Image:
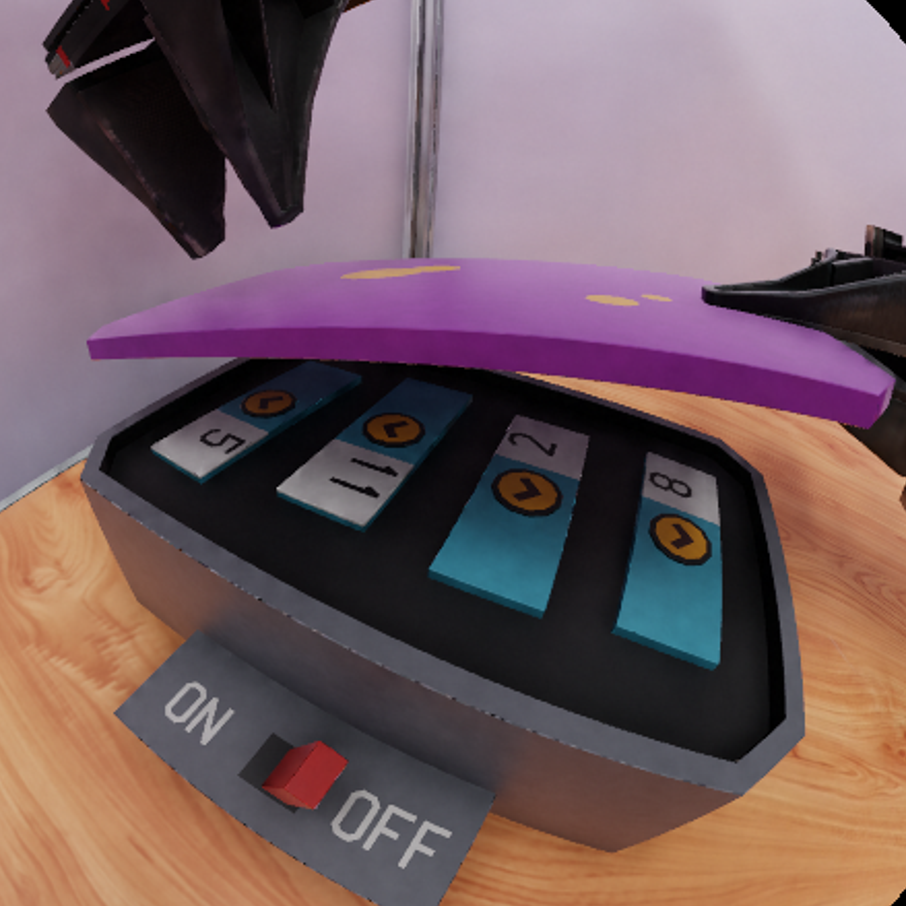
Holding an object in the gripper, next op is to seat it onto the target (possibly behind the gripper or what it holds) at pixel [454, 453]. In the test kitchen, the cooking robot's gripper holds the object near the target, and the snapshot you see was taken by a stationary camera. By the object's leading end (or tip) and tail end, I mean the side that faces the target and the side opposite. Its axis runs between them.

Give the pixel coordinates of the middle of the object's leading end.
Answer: (465, 296)

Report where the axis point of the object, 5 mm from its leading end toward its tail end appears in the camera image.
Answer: (464, 280)

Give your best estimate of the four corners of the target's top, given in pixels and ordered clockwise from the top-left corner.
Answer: (55, 460), (308, 323), (757, 452), (805, 809)

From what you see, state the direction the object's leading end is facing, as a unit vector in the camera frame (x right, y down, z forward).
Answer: [0.07, 0.86, 0.50]

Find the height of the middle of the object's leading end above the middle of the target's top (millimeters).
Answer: 36.2 mm

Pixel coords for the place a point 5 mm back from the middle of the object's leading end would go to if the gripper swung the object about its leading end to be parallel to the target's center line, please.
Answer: (466, 280)

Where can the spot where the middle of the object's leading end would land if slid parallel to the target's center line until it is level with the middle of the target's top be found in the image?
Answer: (453, 406)

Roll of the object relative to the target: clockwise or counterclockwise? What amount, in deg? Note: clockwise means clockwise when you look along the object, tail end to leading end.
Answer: Counterclockwise, 6.5°

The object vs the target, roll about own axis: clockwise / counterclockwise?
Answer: Counterclockwise

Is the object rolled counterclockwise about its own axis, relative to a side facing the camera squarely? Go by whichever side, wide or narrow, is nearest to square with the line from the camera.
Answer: No

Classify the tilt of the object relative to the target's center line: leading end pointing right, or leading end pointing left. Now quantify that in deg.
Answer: Right, 7.0°

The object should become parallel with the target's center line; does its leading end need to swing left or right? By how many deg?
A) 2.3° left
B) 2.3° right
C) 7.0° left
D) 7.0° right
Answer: C

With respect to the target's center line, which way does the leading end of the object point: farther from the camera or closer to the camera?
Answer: Closer

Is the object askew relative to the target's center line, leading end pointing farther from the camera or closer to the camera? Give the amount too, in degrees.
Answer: Closer, 5.1°

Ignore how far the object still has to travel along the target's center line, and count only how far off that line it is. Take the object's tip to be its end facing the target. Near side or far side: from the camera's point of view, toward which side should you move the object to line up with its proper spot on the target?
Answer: Near side
